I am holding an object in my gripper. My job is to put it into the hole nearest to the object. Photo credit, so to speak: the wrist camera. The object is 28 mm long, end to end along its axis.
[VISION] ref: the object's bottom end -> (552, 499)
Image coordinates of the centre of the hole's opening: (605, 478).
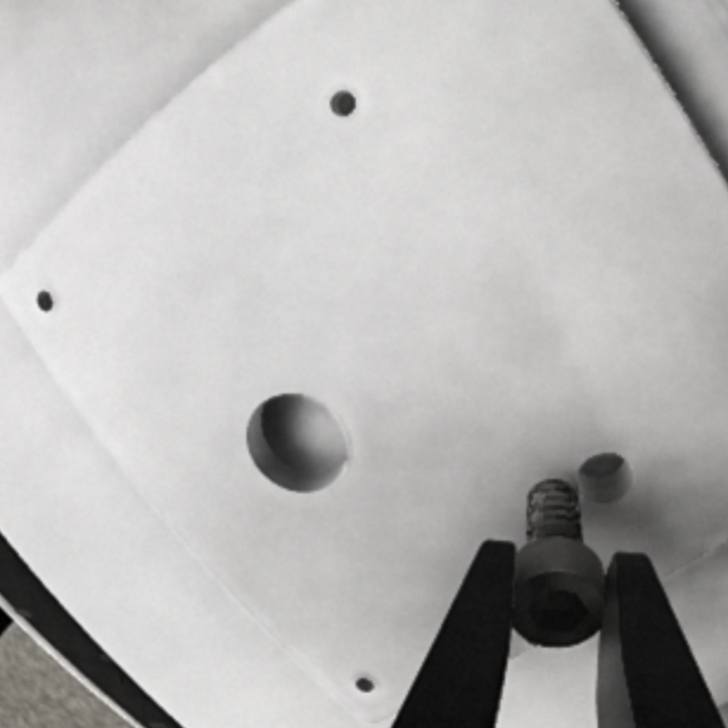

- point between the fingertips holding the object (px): (550, 562)
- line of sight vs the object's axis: 30°
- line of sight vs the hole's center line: 28°
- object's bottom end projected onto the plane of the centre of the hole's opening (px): (551, 492)
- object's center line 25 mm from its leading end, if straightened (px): (561, 592)
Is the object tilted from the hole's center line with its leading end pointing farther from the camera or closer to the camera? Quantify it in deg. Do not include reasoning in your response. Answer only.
closer, 1°
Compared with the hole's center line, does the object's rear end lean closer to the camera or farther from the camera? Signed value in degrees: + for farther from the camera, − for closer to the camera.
1
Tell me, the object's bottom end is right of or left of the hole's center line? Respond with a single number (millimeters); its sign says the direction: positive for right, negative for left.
-9
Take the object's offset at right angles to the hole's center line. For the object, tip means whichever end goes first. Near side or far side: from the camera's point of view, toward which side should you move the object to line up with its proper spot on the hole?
Near side
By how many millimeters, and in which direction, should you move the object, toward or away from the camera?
1 mm toward the camera
